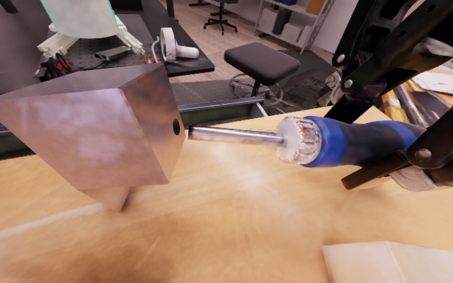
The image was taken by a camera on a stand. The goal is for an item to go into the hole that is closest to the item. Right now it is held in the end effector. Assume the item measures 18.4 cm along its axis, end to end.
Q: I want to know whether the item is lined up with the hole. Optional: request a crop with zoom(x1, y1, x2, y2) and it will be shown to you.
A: zoom(150, 80, 250, 180)
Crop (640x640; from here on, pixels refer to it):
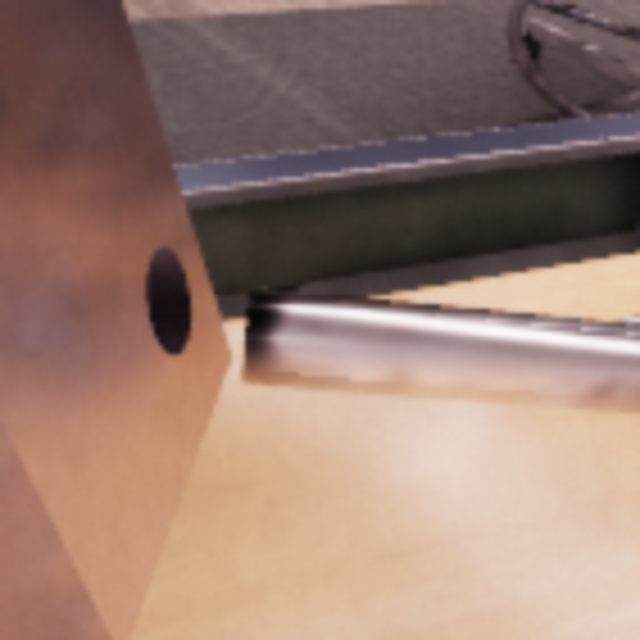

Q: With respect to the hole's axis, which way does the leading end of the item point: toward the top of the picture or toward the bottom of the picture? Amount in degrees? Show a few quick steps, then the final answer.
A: Leading end at [244, 336]
30 mm back along its center line: [595, 364]
If it were straight, that would be at [618, 305]
The difference has a component of 61.2 px toward the bottom of the picture
At about 11.99 px/mm, that's 61.2 / 11.99 = 5.1 mm
Its tail end leans asin(5.1 / 30) = 10° that way, so its leading end points toward the top of the picture
Final answer: up, 10°

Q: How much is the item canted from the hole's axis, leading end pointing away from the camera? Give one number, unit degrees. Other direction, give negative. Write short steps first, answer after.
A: If it were straight, the item would be seen about 73° from end-on
It's seen about 90° from end-on
Its tail end leans 90 - 73 = 17° further from the camera, so its leading end points nearer to the camera
Final answer: -17

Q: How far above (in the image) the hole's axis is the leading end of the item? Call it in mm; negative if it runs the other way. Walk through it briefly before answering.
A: Leading end at [244, 336], hole at [170, 301]
Gap along the axis ≈ 5.6 mm
Pushed straight in, it lands at [176, 341]
Its miss has a component of 40.6 px toward the bottom of the picture
Scale that way ≈ 12.5 px/mm
Offset = 40.6 / 12.5 = 3.2 mm
Final answer: -3.2

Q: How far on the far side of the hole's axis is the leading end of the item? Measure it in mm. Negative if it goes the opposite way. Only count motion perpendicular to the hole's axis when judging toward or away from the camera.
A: 0.3
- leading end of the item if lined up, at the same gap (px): [238, 295]
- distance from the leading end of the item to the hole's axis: 3.3 mm
